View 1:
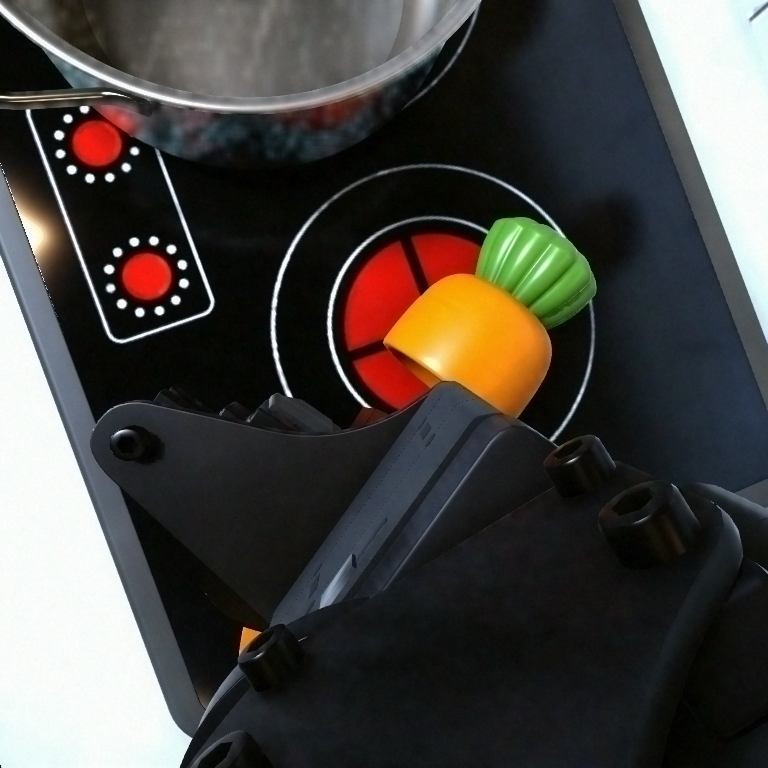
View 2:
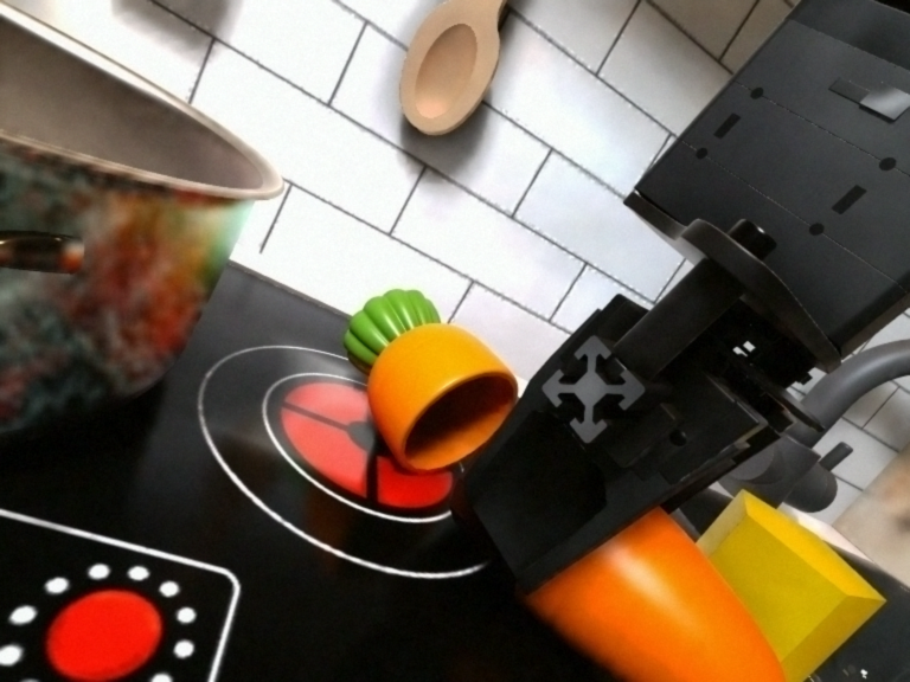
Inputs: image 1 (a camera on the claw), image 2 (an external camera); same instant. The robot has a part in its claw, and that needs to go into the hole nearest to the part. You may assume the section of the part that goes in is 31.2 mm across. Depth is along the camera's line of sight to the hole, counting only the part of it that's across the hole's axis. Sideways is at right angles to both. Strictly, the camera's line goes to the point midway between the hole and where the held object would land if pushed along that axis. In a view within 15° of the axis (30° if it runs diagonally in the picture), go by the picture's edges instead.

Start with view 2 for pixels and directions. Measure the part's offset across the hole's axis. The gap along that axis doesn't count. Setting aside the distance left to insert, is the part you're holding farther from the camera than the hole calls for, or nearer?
Farther
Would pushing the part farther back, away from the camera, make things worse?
Yes
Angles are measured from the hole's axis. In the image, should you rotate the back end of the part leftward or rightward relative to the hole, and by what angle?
Leftward, 10.9°
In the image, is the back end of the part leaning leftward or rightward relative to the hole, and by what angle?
Rightward, 10.9°
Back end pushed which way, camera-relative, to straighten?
Away from the camera.
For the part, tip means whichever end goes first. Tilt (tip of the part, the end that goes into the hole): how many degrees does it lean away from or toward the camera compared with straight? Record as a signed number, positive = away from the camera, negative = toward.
1.7°
